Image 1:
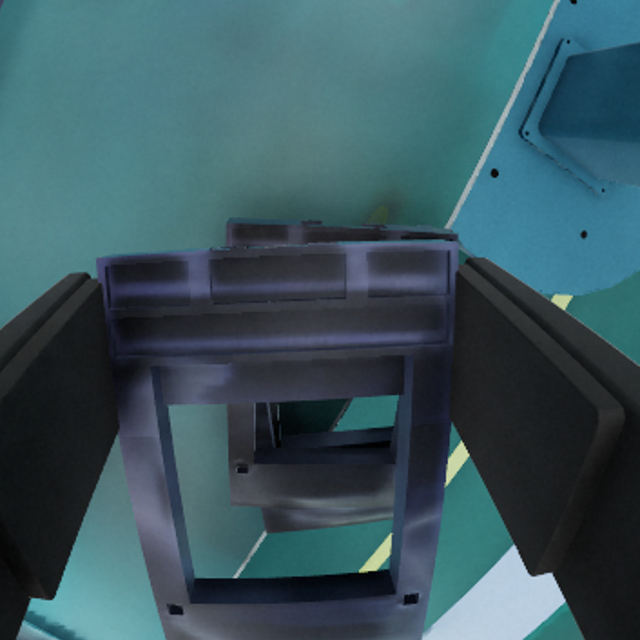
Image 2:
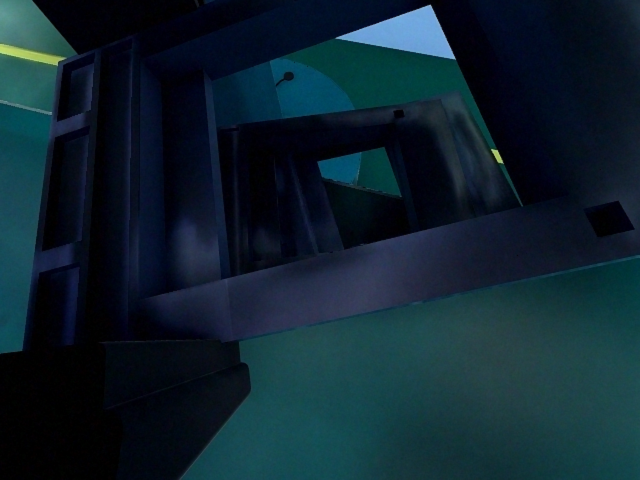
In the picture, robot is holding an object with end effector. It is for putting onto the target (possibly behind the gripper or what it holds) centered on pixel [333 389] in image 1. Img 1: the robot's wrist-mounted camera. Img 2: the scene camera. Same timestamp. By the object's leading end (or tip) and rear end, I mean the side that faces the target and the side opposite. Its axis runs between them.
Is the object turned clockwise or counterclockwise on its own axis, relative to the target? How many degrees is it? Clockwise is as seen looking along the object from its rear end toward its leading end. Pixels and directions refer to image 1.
Counterclockwise, 4°

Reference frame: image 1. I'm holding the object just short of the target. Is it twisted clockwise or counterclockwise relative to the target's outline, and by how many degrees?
Counterclockwise, 4 degrees.

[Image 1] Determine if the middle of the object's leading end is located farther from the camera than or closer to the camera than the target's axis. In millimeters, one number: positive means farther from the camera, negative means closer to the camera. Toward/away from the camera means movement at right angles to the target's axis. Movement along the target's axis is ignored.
-5.0

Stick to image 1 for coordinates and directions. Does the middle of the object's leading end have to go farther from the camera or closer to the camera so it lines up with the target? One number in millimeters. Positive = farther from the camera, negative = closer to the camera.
5.0

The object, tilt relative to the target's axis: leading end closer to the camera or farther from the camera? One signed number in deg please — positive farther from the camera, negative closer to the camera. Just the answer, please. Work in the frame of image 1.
9

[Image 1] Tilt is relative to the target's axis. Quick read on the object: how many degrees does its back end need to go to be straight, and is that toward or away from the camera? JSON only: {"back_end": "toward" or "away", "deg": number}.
{"back_end": "away", "deg": 9}
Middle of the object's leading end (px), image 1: [287, 477]
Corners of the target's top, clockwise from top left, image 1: [224, 221], [459, 233], [408, 506], [229, 506]
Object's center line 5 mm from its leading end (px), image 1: [288, 492]
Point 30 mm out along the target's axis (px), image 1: [348, 465]
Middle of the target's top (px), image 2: [326, 187]
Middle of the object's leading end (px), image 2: [312, 144]
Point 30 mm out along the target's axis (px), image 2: [324, 113]
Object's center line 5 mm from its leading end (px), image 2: [304, 123]
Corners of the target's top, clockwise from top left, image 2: [191, 129], [441, 98], [490, 258], [187, 295]
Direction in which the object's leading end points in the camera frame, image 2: [0.20, 0.27, 0.94]
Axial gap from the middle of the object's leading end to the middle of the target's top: 37.5 mm
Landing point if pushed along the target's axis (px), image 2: [321, 227]
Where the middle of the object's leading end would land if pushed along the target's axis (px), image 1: [284, 377]

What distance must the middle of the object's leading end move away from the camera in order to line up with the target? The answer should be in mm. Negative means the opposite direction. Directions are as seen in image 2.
12.2

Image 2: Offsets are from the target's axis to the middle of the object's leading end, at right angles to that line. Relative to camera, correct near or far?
Far
